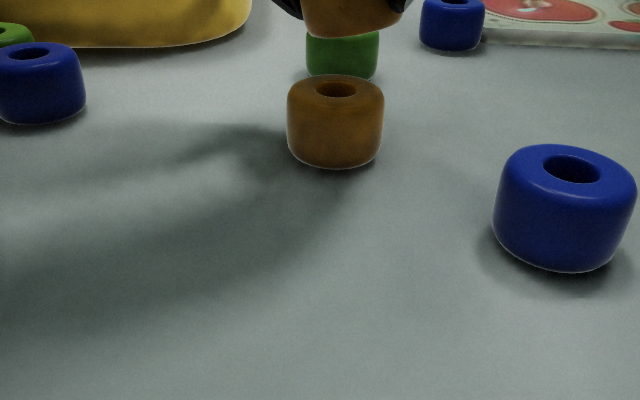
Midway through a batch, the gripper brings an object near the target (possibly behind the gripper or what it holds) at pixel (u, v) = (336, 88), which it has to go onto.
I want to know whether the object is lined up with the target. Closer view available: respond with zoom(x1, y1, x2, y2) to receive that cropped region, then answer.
zoom(250, 0, 460, 210)
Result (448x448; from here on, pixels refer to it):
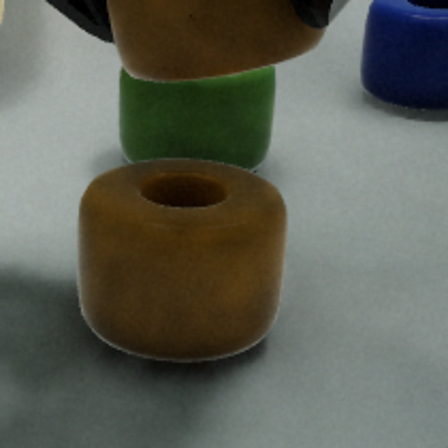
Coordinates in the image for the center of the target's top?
x=184, y=189
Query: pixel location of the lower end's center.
x=225, y=60
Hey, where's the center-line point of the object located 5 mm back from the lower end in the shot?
x=219, y=21
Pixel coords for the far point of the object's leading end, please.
x=226, y=45
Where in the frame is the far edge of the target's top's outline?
x=187, y=154
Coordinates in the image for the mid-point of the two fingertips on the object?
x=229, y=28
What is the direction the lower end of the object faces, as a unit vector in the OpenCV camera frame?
[0.17, 0.89, 0.43]
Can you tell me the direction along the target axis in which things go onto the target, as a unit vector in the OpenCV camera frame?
[-0.03, 0.84, 0.55]
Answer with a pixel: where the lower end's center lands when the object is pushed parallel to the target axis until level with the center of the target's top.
x=219, y=159
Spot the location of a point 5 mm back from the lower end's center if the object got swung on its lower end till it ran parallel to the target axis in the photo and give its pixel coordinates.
x=227, y=22
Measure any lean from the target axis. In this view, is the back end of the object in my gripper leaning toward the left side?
Yes
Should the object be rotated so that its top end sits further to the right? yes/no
yes
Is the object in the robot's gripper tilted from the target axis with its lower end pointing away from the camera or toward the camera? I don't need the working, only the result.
Toward
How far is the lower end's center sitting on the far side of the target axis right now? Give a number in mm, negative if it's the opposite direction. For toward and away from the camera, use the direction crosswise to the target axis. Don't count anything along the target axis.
11.3
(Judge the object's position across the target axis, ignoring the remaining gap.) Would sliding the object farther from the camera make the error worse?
Yes
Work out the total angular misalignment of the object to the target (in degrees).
13°
